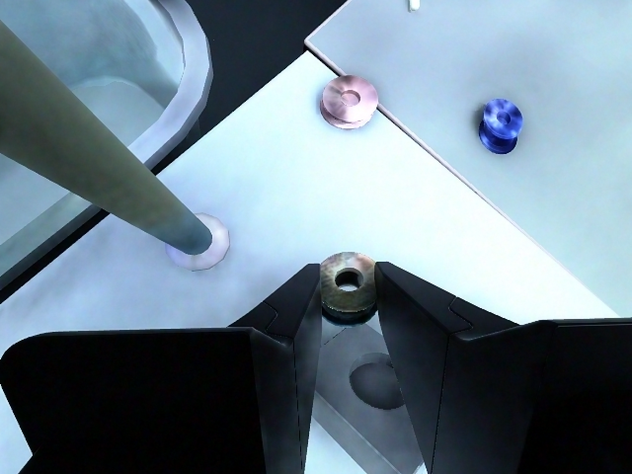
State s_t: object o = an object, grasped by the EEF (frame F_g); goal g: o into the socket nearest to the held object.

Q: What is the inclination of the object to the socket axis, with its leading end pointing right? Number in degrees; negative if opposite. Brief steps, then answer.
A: Leading end at [347, 297]
10 mm back along its center line: [346, 282]
If it were straight, that would be at [349, 275]
The difference has a component of 1.4 px left
At about 3.06 px/mm, that's 1.4 / 3.06 = 0.5 mm
Its rear end leans asin(0.5 / 10) = 3° that way, so its leading end points right
Answer: +3
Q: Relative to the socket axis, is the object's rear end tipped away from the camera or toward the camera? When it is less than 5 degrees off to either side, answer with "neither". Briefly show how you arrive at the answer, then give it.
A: If it were straight, the object would be seen about 47° from end-on
It's seen about 30° from end-on
Its rear end leans 47 - 30 = 17° toward the camera, so its leading end points away from the camera
Answer: toward
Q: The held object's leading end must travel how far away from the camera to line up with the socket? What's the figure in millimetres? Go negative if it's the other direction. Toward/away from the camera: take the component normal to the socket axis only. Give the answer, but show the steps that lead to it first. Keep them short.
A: Leading end at [347, 297], socket at [381, 378]
Gap along the axis ≈ 33.2 mm
Pushed straight in, it lands at [339, 359]
Its miss has a component of 9.5 px away from the camera
Scale that way ≈ 2.17 px/mm
Offset = 9.5 / 2.17 = 4.4 mm
Answer: -4.4
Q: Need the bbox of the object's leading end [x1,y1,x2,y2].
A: [314, 270, 380, 327]
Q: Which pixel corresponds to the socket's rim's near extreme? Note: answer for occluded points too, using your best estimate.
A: [377, 408]
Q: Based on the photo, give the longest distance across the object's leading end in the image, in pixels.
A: 66 px
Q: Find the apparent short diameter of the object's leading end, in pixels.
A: 57 px
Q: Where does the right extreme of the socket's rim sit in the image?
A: [414, 386]
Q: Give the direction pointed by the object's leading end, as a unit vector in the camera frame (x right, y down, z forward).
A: [0.09, 0.64, 0.77]
